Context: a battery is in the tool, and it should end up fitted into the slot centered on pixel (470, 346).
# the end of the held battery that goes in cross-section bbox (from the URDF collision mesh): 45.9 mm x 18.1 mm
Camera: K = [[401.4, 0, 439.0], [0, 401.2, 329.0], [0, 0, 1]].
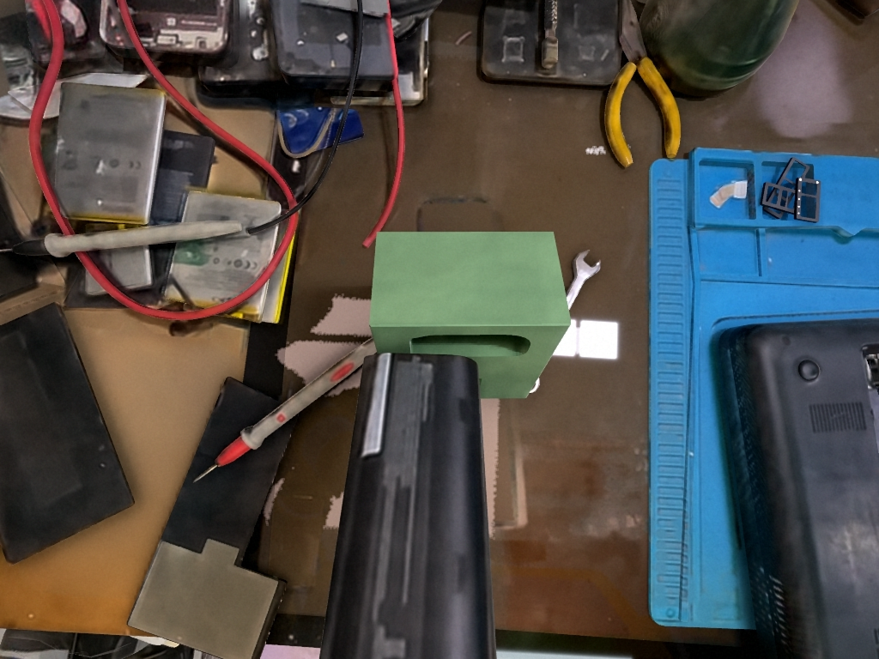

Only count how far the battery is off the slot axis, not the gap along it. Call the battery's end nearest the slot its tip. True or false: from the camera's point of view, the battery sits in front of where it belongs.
False
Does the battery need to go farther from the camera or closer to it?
Closer to the camera, by 9.3 mm.
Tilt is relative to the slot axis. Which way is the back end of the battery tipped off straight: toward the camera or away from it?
The back end is tipped toward the camera.
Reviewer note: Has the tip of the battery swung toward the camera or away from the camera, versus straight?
The tip has swung 9° away from the camera.
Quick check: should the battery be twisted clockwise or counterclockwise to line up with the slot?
counterclockwise
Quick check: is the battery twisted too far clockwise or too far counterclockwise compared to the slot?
clockwise
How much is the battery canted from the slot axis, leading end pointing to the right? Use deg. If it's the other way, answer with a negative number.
1
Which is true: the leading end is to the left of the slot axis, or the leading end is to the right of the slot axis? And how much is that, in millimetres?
19.3 mm left
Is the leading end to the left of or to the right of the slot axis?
left
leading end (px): (422, 365)
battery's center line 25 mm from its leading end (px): (419, 422)
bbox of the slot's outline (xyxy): [409, 334, 530, 356]
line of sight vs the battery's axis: 57°
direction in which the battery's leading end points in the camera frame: [0.01, -0.79, 0.62]
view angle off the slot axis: 64°
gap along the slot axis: 3.5 mm
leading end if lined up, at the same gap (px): (470, 354)
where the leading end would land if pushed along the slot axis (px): (422, 357)
